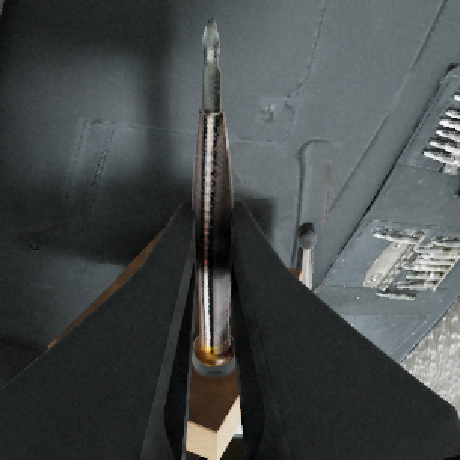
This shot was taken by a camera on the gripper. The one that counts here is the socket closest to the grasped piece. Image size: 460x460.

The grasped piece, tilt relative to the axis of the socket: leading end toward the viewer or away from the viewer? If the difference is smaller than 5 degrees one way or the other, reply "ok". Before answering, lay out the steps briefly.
If it were straight, the grasped piece would be seen about 32° from end-on
It's seen about 32° from end-on
Its tail end leans 32 - 32 = 0°
Answer: ok
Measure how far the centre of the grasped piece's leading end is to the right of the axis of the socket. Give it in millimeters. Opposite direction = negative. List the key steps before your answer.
Leading end at (214, 351), socket at (214, 357)
Gap along the axis ≈ 1.0 mm
Pushed straight in, it lands at (214, 353)
Its miss has a component of 0.6 px to the right
Scale that way ≈ 3.18 px/mm
Offset = 0.6 / 3.18 = 0.2 mm
Answer: 0.2
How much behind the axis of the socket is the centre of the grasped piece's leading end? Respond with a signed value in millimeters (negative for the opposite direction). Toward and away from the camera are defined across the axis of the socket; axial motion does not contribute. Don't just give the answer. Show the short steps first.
Leading end at (214, 351), socket at (214, 357)
Gap along the axis ≈ 1.0 mm
Pushed straight in, it lands at (214, 353)
Its miss has a component of 3.7 px away from the viewer
Scale that way ≈ 2.48 px/mm
Offset = 3.7 / 2.48 = 1.5 mm
Answer: 1.5
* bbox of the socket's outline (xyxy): [191, 339, 237, 375]
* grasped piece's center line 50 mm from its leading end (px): (213, 246)
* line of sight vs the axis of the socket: 31 degrees
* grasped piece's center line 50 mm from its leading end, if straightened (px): (214, 247)
